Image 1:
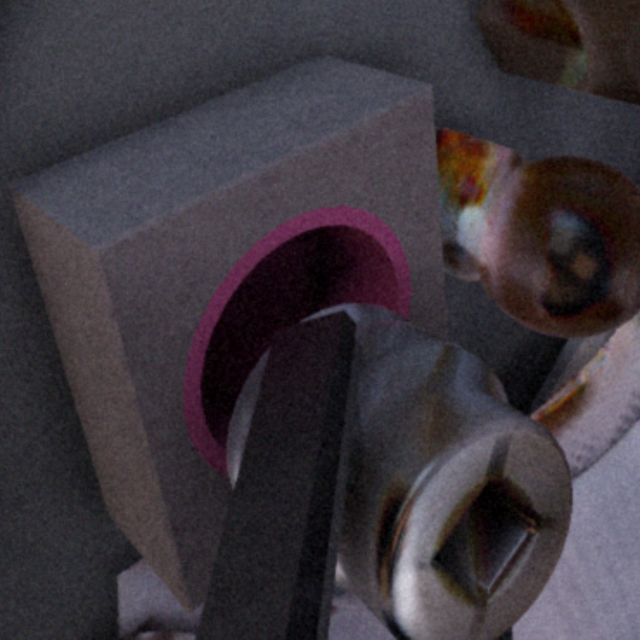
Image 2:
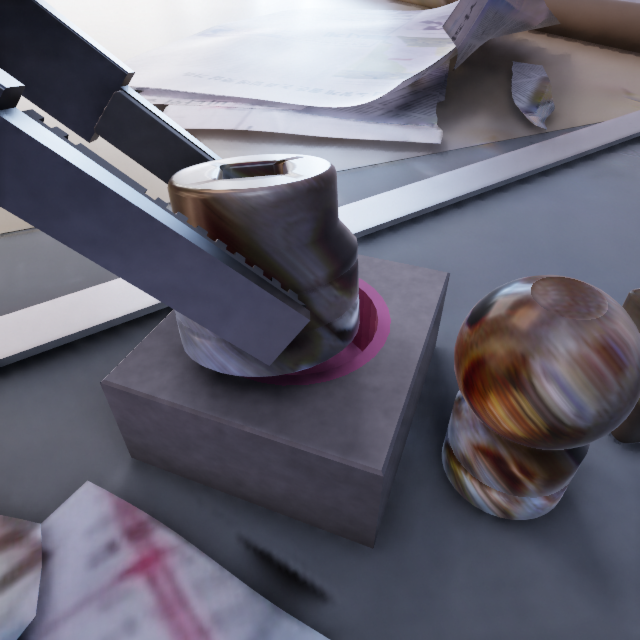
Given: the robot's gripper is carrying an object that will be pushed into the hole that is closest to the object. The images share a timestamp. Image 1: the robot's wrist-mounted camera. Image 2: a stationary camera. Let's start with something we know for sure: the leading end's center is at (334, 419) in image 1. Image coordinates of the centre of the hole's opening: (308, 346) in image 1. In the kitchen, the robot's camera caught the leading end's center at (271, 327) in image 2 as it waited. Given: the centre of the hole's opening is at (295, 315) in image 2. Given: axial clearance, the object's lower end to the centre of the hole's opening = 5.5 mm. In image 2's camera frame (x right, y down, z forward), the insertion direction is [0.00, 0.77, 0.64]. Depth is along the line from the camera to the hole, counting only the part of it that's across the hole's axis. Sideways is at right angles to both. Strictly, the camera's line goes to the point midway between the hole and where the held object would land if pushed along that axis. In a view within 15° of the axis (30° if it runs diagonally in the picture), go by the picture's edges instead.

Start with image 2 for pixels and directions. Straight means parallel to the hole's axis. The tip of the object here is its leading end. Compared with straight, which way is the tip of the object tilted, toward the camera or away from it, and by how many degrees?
Toward the camera, 11°
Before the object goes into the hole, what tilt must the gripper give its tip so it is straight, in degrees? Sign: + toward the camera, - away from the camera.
-11°
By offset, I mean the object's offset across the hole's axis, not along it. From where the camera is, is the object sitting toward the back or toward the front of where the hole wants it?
front
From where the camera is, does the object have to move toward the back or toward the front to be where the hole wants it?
back
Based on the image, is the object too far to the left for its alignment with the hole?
Yes
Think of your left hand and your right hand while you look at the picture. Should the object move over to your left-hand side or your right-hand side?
It should move over to the right-hand side.
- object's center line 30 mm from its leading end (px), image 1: (448, 511)
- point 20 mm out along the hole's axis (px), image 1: (390, 402)
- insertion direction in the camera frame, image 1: [-0.61, -0.26, 0.75]
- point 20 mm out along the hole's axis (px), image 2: (292, 252)
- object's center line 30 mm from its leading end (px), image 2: (256, 207)
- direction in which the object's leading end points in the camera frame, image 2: [0.06, 0.87, 0.49]
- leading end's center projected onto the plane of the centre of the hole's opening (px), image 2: (273, 344)
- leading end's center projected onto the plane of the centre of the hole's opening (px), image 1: (313, 403)
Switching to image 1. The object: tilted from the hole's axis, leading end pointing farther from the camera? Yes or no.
yes
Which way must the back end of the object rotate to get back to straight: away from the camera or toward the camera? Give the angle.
Away from the camera, 11°
